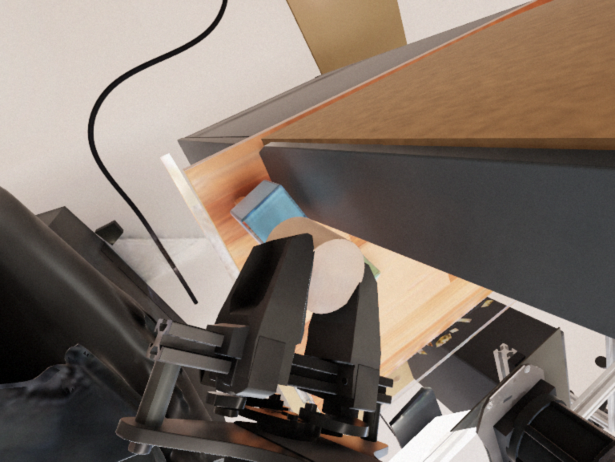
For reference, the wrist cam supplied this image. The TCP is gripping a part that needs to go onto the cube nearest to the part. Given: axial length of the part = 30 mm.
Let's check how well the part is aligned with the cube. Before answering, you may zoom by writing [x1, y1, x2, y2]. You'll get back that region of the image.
[160, 110, 350, 300]
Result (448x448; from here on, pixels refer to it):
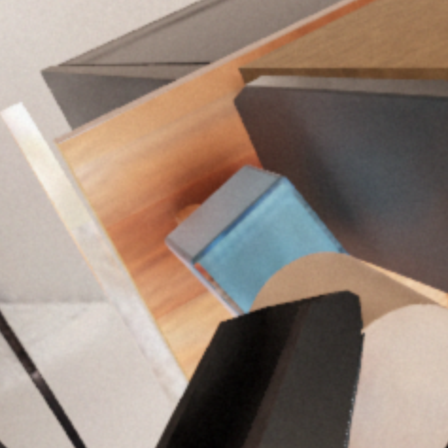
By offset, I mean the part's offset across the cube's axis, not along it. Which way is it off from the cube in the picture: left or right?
Left
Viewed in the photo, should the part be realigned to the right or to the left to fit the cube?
Right
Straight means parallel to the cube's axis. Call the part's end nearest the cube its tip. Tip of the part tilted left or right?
Left
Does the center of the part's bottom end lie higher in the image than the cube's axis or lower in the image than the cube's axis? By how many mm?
1.2 mm lower
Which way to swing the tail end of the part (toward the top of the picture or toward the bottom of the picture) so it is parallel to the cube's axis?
Up
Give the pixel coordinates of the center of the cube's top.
[278, 264]
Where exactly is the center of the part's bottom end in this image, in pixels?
[317, 328]
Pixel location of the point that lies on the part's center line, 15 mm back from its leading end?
[358, 359]
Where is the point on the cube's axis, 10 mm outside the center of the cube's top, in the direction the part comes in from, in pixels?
[293, 273]
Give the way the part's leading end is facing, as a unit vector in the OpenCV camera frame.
[-0.49, -0.30, 0.82]
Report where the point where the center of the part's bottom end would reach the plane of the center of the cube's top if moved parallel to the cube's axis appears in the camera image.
[239, 273]
